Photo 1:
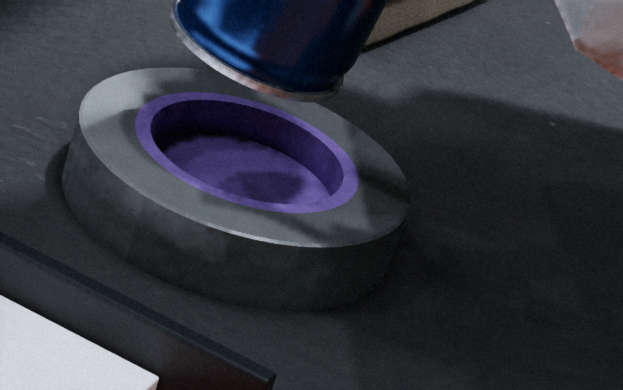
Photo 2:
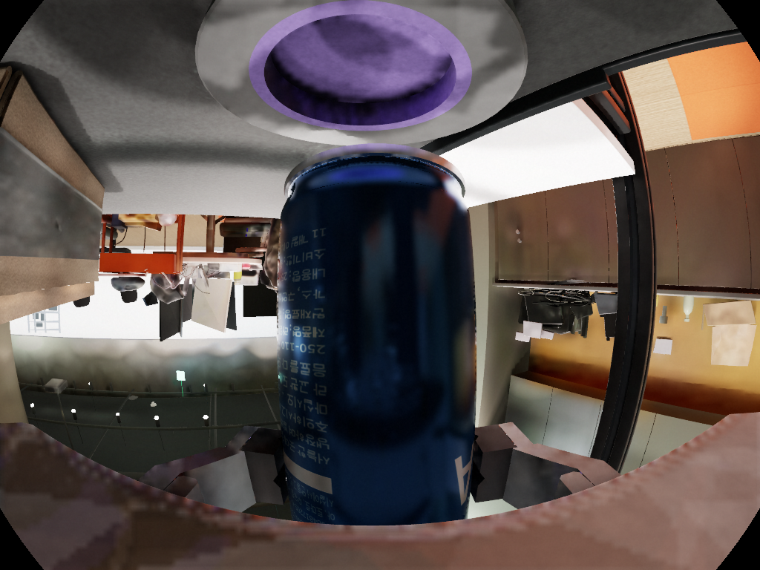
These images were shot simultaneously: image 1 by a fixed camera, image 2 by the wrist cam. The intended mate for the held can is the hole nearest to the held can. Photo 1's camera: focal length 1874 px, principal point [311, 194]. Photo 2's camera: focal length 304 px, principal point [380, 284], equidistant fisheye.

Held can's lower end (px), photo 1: [254, 48]
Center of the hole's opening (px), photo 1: [247, 150]
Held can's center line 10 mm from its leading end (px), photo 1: [269, 18]
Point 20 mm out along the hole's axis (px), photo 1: [267, 89]
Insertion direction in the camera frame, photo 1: [-0.29, 0.84, 0.45]
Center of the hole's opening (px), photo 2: [359, 82]
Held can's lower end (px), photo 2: [374, 191]
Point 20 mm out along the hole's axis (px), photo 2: [356, 138]
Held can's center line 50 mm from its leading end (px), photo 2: [377, 368]
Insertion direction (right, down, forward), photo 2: [0.02, -1.00, -0.02]
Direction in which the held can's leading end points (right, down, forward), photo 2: [-0.01, -0.99, 0.12]
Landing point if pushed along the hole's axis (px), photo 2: [376, 96]
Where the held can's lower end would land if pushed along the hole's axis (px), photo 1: [222, 152]

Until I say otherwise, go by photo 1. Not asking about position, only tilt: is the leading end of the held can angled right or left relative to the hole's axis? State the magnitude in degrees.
Left, 8°

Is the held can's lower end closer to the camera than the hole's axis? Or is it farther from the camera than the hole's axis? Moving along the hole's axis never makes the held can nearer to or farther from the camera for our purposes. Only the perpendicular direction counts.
Closer

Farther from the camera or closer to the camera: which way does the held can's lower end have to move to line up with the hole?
Farther

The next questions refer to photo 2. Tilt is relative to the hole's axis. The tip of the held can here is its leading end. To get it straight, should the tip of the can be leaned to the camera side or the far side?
Lean it 8° to the camera side.

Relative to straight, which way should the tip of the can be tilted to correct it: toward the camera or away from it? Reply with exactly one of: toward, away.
toward
